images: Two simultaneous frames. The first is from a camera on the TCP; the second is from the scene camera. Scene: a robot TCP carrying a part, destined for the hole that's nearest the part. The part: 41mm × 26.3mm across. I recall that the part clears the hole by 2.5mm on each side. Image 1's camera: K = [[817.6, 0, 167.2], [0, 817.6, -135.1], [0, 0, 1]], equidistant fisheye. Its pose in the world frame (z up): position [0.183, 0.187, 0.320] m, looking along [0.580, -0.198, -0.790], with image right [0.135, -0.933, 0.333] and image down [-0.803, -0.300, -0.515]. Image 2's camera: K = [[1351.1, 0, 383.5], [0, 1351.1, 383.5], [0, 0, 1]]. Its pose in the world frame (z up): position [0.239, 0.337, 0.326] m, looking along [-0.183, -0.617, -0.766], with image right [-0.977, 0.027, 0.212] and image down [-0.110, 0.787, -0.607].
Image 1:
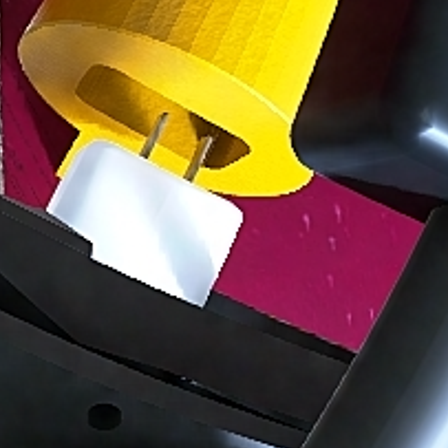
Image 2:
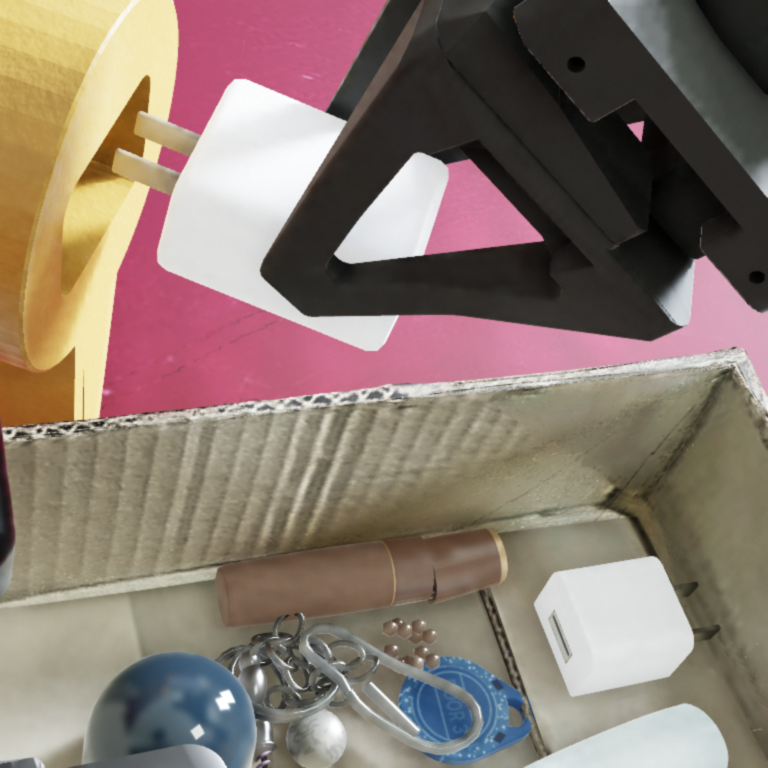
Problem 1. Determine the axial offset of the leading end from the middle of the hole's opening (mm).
2 mm
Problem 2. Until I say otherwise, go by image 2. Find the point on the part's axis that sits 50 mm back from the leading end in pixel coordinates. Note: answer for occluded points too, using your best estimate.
[350, 232]
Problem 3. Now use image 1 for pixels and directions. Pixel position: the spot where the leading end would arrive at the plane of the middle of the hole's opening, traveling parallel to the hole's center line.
[188, 121]
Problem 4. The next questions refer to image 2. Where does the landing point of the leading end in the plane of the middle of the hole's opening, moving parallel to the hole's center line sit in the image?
[118, 137]
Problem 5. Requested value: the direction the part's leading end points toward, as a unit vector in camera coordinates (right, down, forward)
[-0.93, -0.37, -0.08]
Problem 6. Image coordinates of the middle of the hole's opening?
[106, 184]
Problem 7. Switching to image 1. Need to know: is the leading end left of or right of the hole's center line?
Right
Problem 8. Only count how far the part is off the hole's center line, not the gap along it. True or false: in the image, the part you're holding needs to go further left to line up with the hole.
True
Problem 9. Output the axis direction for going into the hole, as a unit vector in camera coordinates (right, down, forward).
[0.40, -0.68, 0.61]
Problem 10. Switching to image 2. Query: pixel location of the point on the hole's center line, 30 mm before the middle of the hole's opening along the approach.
[242, 232]
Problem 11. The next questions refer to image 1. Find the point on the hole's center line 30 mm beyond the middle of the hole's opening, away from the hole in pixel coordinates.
[110, 220]
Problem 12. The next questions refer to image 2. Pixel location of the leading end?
[125, 140]
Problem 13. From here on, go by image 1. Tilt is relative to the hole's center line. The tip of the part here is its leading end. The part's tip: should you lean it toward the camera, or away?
away
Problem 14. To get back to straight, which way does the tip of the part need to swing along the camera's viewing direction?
Away from the camera
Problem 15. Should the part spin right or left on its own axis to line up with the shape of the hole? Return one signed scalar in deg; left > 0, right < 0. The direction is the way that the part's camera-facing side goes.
0.8
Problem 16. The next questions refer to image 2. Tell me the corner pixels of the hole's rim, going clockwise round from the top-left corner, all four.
[152, 61], [142, 169], [59, 309], [63, 203]
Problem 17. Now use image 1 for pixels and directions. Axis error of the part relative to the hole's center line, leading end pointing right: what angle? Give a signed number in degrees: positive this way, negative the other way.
0.1
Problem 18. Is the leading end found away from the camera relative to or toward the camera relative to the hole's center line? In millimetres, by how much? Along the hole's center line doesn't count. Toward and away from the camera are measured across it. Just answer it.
Toward, 8 mm
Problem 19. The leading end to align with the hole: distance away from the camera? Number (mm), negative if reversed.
8
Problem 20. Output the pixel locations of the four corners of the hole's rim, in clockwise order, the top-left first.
[97, 58], [260, 148], [213, 173], [69, 94]
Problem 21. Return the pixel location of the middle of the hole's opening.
[159, 121]
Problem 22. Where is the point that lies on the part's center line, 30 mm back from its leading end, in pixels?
[134, 232]
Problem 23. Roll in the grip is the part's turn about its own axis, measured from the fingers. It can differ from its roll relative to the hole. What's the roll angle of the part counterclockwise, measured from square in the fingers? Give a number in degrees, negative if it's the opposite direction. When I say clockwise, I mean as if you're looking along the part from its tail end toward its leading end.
1.6
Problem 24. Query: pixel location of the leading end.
[185, 126]
